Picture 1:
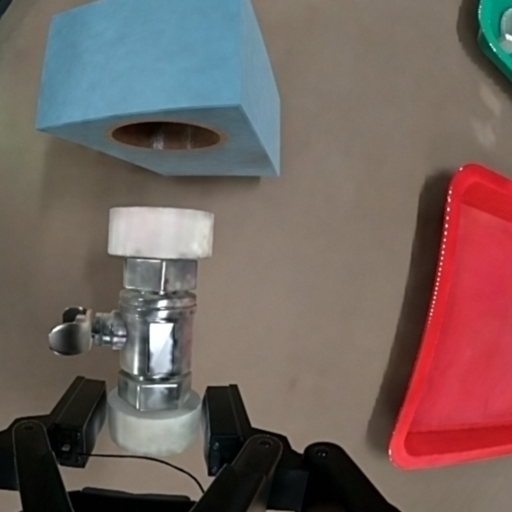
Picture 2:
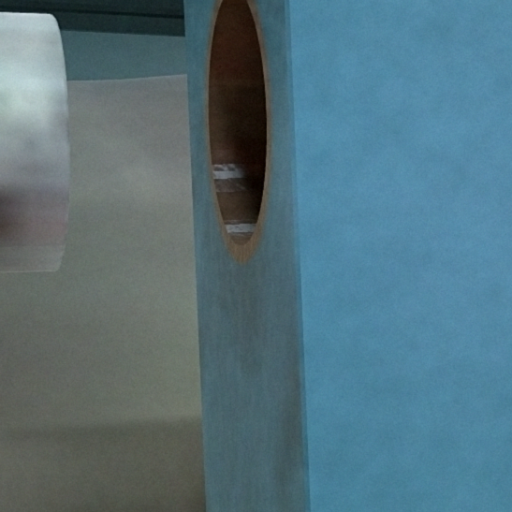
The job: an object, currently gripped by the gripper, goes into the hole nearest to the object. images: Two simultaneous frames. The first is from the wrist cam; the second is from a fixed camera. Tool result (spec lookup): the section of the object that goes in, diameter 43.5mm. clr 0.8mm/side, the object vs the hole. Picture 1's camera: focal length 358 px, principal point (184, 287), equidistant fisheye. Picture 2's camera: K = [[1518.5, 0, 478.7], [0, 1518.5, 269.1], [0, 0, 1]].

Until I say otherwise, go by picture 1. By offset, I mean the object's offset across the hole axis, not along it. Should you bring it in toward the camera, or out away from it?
In toward the camera
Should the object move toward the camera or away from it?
toward
